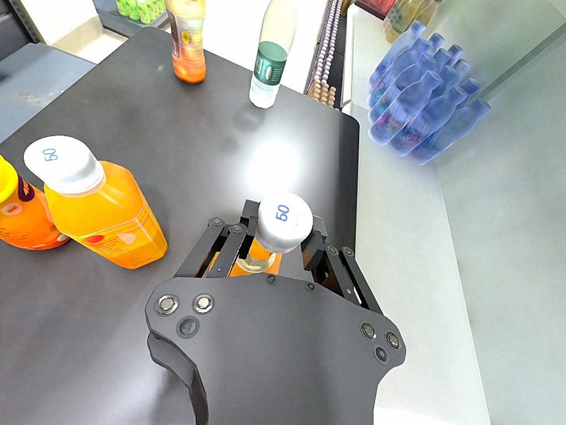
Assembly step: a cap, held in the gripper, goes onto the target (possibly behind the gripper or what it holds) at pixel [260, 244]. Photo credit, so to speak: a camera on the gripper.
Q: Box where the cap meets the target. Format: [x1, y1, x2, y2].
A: [220, 180, 320, 280]
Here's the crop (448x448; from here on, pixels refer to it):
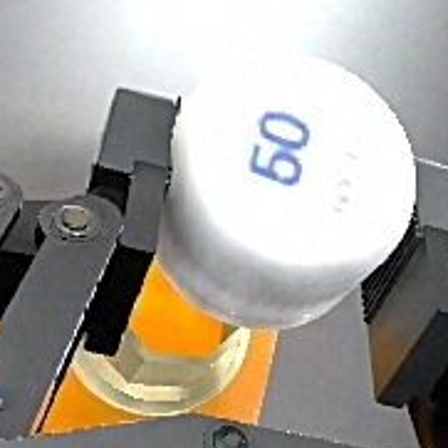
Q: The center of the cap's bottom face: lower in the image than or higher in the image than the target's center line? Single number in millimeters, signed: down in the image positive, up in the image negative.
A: -2.7
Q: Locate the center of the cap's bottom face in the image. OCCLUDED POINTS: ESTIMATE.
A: (257, 219)
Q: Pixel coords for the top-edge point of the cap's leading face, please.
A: (258, 119)
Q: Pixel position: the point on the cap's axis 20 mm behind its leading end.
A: (301, 158)
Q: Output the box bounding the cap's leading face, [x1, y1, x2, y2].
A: [143, 118, 363, 331]
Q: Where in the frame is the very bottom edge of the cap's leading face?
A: (257, 330)
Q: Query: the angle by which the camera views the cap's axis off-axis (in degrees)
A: 28°
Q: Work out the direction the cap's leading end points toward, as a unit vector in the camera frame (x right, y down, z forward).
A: [-0.30, 0.44, 0.85]
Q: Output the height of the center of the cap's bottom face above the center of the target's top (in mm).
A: 26.2 mm
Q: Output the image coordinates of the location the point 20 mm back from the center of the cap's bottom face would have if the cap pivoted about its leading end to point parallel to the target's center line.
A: (303, 162)
